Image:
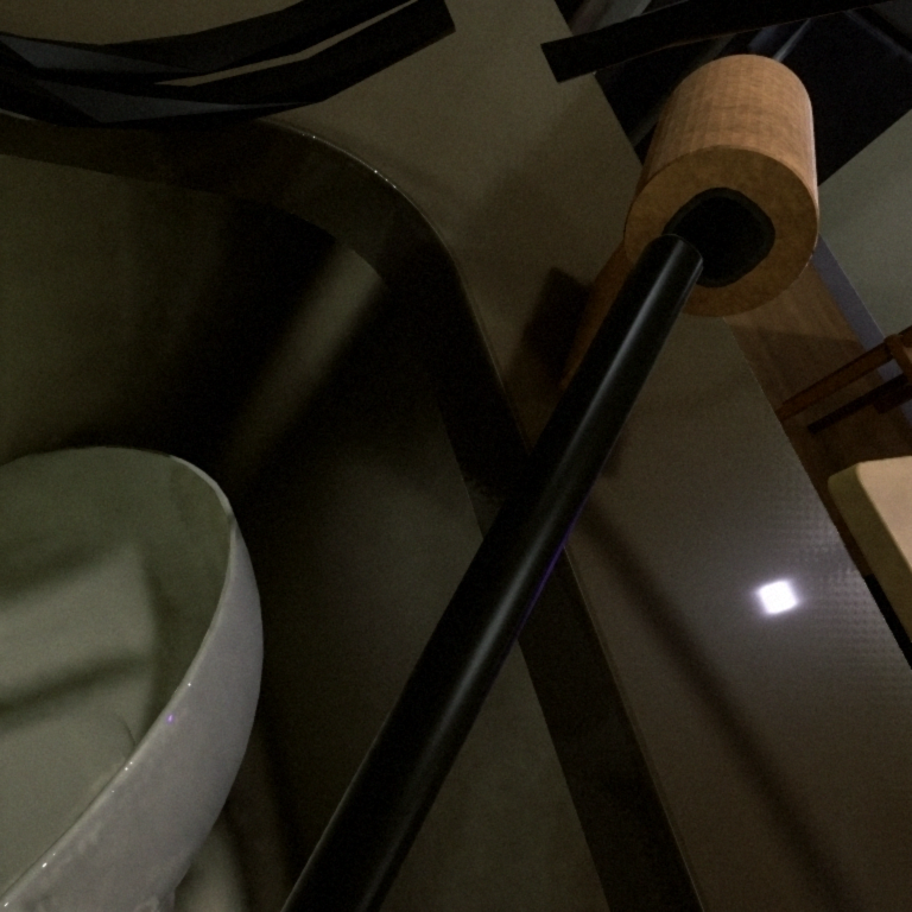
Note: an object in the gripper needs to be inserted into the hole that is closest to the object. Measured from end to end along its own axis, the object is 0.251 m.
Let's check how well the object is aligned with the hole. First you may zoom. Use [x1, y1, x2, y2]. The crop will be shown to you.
[422, 0, 912, 490]
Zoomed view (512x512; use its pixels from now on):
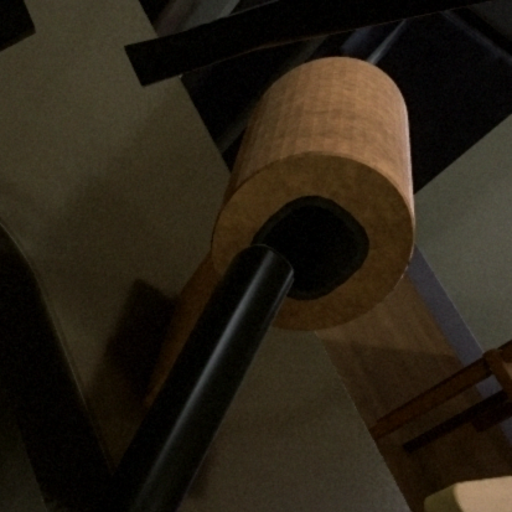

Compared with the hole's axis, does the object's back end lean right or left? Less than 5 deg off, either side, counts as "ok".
Left

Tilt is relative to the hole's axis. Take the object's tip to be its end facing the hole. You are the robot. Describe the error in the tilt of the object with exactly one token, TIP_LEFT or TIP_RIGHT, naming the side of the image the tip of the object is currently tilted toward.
TIP_RIGHT
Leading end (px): (264, 264)

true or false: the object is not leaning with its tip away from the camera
true

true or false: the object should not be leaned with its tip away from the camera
false
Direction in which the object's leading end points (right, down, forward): [0.48, -0.81, 0.34]
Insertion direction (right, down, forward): [0.31, -0.68, 0.66]

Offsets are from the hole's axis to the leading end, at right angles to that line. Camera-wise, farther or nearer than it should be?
Nearer

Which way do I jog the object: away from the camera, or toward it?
away
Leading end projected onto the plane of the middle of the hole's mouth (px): (278, 202)

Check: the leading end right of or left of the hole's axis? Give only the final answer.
Left

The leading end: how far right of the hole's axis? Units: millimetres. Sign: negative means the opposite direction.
-5.2
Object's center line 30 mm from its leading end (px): (167, 450)
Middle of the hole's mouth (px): (307, 250)
